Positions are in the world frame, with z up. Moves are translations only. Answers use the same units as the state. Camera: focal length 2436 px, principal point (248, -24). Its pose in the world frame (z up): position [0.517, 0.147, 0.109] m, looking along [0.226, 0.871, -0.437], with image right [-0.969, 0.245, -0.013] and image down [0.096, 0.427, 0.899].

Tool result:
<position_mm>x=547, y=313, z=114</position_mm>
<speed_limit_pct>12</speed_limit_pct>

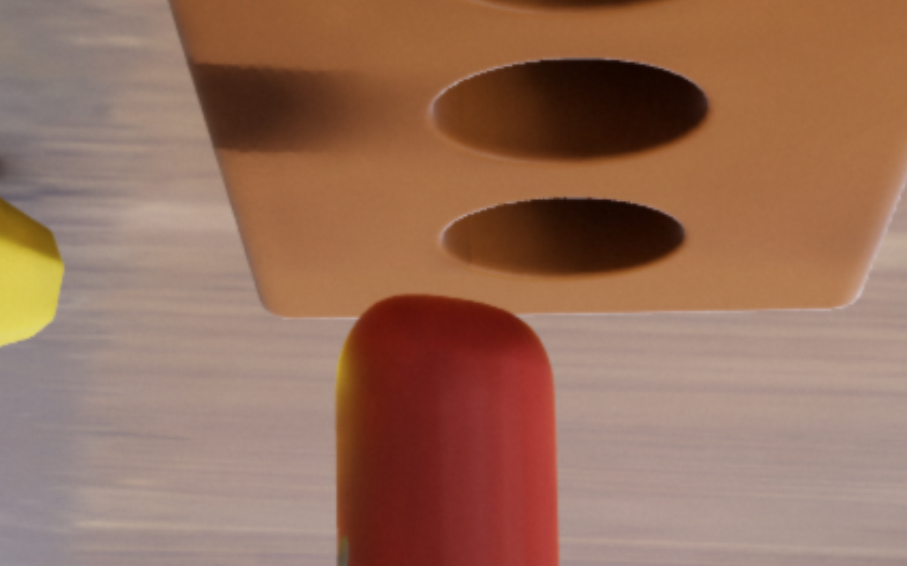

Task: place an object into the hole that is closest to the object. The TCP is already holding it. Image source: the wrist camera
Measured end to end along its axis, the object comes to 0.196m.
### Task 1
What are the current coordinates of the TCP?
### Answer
x=547, y=313, z=114
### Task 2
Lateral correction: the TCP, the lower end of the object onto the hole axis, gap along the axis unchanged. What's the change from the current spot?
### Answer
x=-9, y=3, z=0
